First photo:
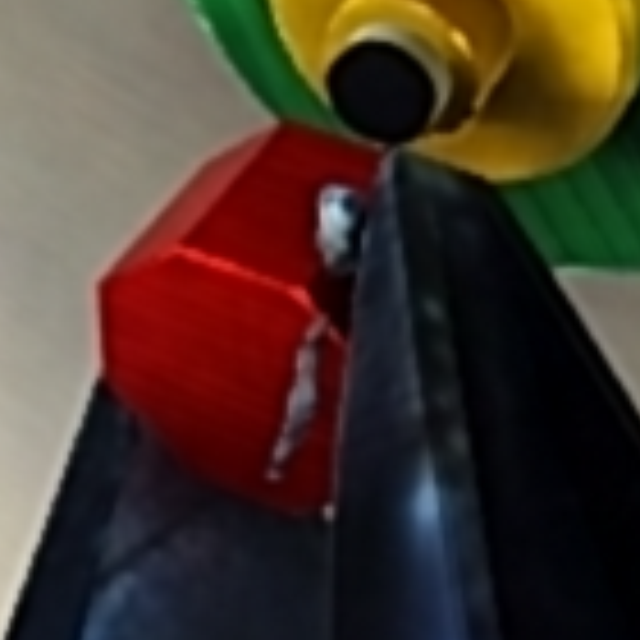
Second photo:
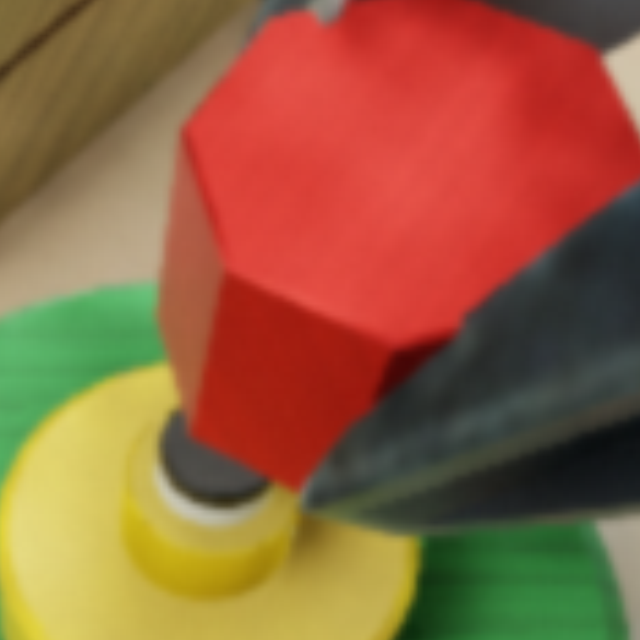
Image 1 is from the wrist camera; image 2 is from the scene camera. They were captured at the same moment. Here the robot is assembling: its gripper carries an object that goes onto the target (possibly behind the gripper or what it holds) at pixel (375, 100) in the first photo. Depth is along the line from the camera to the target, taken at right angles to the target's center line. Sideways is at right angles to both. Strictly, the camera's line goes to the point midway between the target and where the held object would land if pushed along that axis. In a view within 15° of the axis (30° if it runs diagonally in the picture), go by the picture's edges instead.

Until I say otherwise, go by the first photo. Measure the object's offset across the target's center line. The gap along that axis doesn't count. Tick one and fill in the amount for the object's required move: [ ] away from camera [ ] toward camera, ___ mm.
Toward camera, 3.1 mm

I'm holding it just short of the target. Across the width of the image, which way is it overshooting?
To the right.

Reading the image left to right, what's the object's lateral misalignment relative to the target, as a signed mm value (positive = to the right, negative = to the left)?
+4.6 mm

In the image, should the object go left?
Yes
